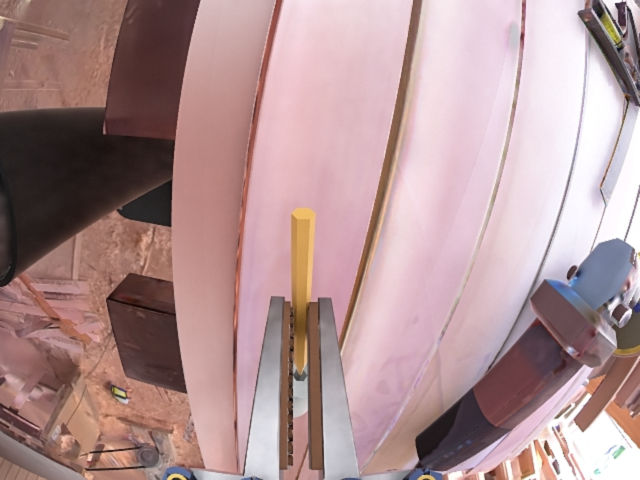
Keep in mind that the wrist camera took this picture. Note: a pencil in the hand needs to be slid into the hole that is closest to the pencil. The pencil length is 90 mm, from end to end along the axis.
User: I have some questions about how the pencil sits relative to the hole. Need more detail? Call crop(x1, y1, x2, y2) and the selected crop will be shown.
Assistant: crop(270, 330, 370, 430)
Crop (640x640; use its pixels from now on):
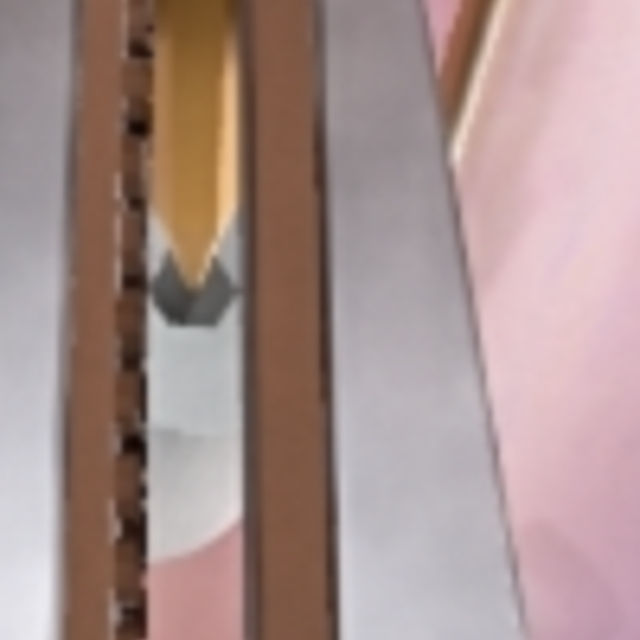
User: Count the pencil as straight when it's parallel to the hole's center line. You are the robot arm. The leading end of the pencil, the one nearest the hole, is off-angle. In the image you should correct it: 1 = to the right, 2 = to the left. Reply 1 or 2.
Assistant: 2
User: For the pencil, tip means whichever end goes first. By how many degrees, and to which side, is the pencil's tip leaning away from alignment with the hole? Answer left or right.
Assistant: 9 degrees, right
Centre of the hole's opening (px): (190, 288)
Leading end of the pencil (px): (192, 285)
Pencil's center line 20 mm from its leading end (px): (193, 155)
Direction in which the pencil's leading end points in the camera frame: [-0.06, 0.80, 0.60]
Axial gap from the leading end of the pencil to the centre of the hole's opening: 0.4 mm
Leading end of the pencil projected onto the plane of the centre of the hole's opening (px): (191, 288)
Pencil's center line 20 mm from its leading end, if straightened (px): (241, 159)
